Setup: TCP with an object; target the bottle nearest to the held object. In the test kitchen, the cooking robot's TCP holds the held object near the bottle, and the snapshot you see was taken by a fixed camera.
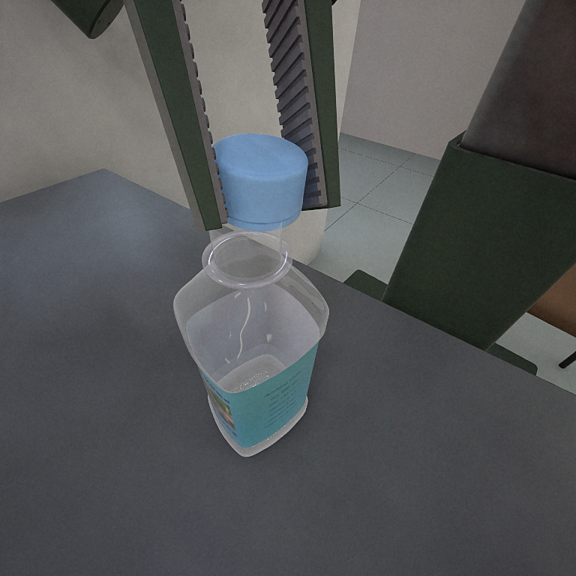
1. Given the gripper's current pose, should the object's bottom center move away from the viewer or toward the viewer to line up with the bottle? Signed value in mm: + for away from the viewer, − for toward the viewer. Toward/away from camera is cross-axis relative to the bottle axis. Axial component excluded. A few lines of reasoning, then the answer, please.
Bottom at x=258, y=204, bottle at x=248, y=254
Gap along the axis ≈ 14.7 mm
Pushed straight on, it lands at x=259, y=238
Its miss has a component of 16.4 px away from the viewer
Scale that way ≈ 1.6 px/mm
Offset = 16.4 / 1.6 = 10.2 mm
Final answer: -10.2
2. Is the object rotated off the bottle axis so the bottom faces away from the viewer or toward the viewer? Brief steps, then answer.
Bottom at x=258, y=204
10 mm back along its center line: x=259, y=178
If it were straight, that would be at x=257, y=177
The difference has a component of 0.8 px toward the viewer
At about 1.35 px/mm, that's 0.8 / 1.35 = 0.6 mm
Its top leans asin(0.6 / 10) = 3° that way, so its bottom points away from the viewer
Final answer: Away
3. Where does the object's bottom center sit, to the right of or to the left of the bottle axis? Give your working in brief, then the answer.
Bottom at x=258, y=204, bottle at x=248, y=254
Gap along the axis ≈ 14.7 mm
Pushed straight on, it lands at x=259, y=238
Its miss has a component of 12.1 px to the right
Scale that way ≈ 2.6 px/mm
Offset = 12.1 / 2.6 = 4.7 mm
Final answer: Right
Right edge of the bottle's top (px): x=292, y=253
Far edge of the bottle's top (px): x=247, y=228
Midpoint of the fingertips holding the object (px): x=265, y=209
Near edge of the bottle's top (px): x=248, y=287
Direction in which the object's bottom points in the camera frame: [-0.11, 0.65, 0.75]
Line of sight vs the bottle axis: 51°
